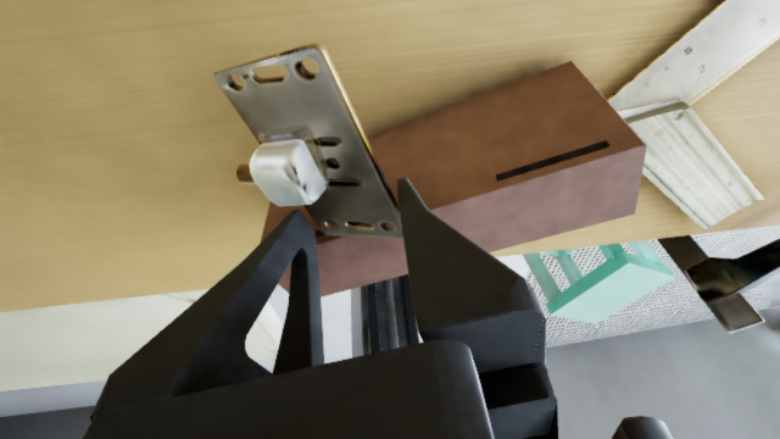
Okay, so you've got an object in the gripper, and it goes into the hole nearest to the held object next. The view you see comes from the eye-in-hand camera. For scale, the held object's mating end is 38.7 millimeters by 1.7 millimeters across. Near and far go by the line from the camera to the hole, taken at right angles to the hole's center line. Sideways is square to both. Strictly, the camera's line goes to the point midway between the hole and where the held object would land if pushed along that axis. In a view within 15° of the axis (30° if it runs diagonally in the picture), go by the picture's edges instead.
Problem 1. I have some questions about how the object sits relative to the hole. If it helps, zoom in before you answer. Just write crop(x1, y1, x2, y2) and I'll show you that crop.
crop(170, 0, 560, 390)
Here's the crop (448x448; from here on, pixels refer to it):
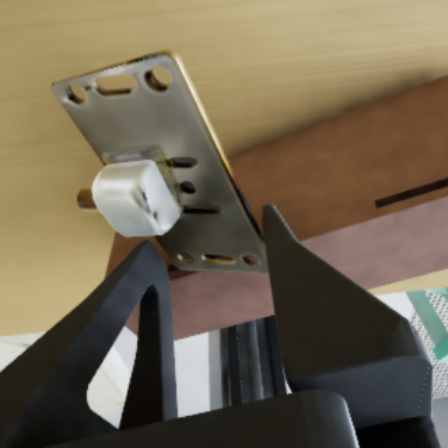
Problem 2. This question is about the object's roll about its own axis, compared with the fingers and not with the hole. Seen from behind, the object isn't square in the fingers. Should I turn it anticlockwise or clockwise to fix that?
anticlockwise
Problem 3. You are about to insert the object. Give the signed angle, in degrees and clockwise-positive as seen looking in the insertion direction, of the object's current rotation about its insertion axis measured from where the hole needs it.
+21°
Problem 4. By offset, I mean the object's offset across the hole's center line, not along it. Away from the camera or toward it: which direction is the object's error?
Toward the camera.
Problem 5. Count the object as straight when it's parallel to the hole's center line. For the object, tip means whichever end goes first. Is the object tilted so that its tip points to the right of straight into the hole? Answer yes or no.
no
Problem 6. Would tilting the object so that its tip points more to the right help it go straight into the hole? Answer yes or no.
yes
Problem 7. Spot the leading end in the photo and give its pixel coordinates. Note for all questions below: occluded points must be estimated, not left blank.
(224, 271)
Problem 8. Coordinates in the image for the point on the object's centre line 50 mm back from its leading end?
(156, 151)
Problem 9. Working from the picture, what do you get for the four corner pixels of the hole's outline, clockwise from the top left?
(168, 265), (267, 234), (268, 242), (167, 273)
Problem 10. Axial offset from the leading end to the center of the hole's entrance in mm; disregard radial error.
4 mm
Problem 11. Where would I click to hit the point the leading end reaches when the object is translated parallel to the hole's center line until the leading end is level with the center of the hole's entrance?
(229, 278)
